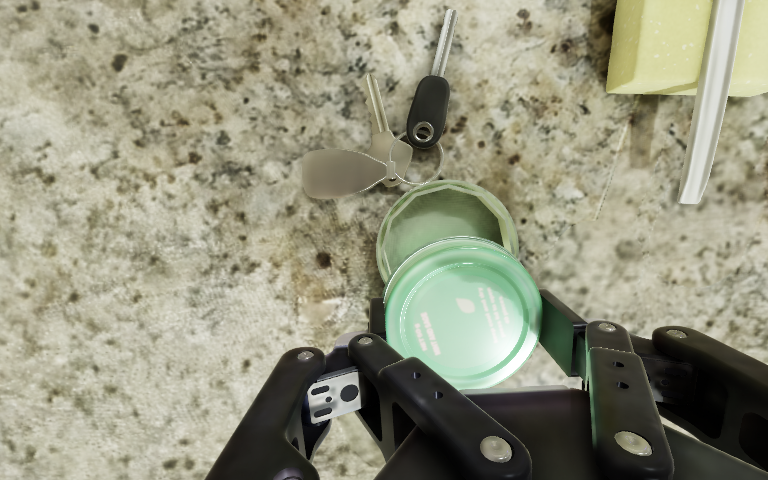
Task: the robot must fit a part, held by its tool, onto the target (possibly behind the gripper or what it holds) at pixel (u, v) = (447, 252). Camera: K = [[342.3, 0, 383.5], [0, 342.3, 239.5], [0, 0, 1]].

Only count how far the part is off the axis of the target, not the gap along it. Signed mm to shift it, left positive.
5 mm
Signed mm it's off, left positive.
-5 mm
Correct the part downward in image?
No
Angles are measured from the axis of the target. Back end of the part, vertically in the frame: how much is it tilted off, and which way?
5°, down
